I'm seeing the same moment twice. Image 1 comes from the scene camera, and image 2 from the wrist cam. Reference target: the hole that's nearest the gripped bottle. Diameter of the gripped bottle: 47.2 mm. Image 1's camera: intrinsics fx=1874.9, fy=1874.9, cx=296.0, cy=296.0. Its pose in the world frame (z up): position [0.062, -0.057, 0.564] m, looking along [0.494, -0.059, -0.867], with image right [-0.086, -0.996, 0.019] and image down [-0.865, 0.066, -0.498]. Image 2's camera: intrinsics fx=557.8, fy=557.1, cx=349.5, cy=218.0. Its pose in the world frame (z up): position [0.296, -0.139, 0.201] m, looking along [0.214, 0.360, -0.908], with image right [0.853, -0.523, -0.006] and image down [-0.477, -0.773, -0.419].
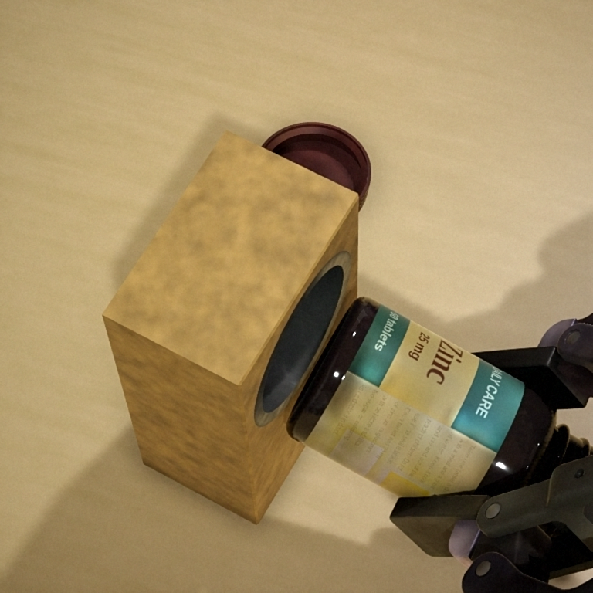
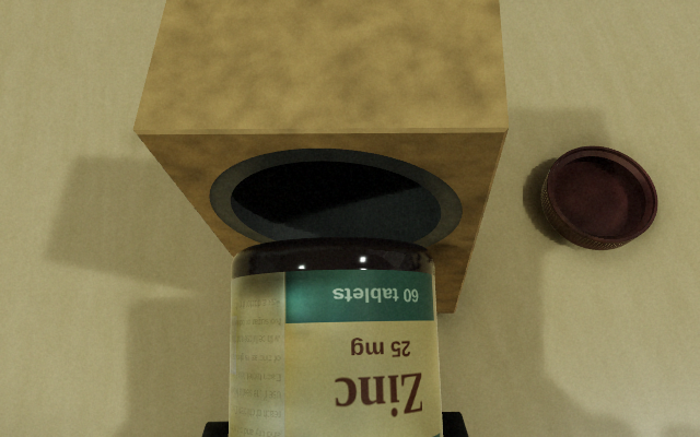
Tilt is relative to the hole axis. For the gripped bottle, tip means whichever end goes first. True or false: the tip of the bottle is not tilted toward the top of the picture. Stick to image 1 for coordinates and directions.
False
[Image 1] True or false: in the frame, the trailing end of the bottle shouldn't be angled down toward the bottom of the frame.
True
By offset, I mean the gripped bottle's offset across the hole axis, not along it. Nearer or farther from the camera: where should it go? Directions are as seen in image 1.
nearer
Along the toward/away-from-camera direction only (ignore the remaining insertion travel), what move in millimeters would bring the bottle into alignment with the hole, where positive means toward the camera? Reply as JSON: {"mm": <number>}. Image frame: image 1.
{"mm": 6.4}
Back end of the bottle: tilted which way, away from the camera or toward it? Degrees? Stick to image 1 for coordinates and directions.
Away from the camera, 14°
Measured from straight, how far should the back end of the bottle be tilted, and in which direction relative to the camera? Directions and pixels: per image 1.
14°, toward the camera
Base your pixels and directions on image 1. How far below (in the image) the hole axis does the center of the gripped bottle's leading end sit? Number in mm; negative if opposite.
3.6
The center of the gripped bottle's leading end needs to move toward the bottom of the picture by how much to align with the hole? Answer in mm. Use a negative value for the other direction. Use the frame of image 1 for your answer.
-3.6
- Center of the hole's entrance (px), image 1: (303, 339)
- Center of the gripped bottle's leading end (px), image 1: (320, 361)
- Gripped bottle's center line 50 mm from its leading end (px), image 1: (469, 444)
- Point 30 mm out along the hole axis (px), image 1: (394, 385)
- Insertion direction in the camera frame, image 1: [-0.87, -0.44, 0.23]
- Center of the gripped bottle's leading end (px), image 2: (333, 250)
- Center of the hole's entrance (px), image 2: (335, 214)
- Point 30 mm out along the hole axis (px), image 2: (326, 345)
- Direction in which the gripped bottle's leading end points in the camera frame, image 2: [-0.02, -0.98, 0.20]
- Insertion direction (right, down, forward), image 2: [0.05, -0.91, 0.42]
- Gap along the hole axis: 6.0 mm
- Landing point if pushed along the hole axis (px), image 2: (334, 227)
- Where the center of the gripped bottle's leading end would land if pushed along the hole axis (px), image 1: (302, 352)
